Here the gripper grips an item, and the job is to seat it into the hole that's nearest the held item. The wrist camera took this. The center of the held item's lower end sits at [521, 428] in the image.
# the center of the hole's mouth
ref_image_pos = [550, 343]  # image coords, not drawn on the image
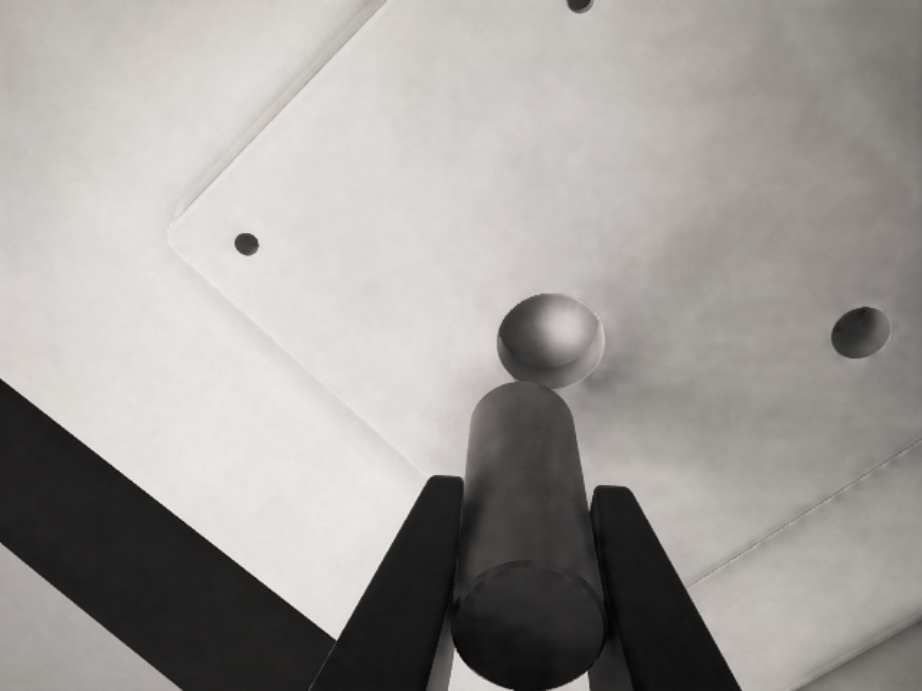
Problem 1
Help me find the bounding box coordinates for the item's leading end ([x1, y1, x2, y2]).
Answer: [469, 380, 574, 475]
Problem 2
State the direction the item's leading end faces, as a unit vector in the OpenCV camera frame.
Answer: [0.05, -0.33, 0.94]
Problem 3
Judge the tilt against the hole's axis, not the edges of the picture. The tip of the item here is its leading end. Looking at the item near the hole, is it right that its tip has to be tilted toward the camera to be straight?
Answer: Yes
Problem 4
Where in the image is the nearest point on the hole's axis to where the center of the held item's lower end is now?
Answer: [555, 381]
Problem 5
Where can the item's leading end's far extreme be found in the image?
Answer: [525, 475]
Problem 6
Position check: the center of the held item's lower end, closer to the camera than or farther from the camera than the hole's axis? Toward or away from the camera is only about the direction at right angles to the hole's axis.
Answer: farther
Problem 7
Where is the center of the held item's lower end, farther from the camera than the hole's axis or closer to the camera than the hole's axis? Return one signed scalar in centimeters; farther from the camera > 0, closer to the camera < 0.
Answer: +0.77
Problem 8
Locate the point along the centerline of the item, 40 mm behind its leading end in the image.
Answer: [527, 579]
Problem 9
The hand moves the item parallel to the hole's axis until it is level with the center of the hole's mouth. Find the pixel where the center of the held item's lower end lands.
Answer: [519, 387]
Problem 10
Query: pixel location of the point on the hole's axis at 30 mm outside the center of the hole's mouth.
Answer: [562, 442]
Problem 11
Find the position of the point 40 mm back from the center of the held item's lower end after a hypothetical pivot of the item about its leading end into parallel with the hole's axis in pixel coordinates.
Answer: [529, 614]
